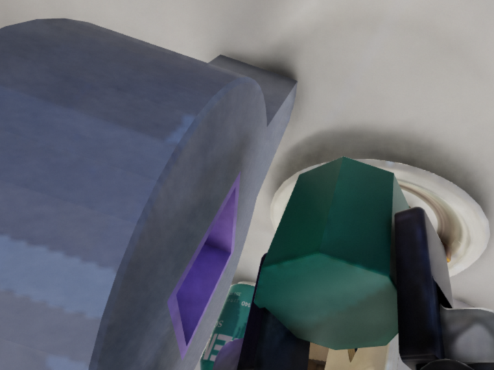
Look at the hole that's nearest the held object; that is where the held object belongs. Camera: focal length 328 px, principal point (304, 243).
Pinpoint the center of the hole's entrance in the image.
(210, 268)
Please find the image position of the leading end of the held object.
(278, 232)
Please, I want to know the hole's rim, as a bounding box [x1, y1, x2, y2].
[176, 186, 235, 347]
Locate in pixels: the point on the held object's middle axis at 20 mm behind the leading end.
(343, 254)
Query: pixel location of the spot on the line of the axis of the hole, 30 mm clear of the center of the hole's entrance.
(298, 296)
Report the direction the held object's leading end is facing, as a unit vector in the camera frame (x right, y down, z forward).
[-0.95, -0.31, -0.02]
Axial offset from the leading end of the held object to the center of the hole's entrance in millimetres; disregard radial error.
18 mm
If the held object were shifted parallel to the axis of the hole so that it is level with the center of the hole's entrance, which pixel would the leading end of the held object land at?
(219, 213)
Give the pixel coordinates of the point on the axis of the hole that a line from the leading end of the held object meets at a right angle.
(263, 285)
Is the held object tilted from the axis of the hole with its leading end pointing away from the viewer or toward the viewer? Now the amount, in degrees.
1° away
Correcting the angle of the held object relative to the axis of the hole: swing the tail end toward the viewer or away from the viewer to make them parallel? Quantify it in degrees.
1° away
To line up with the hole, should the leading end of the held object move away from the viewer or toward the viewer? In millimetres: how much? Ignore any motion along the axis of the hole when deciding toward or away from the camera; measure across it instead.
14 mm away
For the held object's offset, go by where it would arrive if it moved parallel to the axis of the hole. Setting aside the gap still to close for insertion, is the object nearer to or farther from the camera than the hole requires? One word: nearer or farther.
nearer
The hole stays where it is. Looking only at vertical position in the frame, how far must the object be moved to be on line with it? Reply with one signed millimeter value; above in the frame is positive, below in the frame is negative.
-17 mm
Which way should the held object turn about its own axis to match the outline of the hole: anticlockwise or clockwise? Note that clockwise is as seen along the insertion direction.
anticlockwise
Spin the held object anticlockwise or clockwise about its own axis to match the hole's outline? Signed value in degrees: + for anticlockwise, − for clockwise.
6
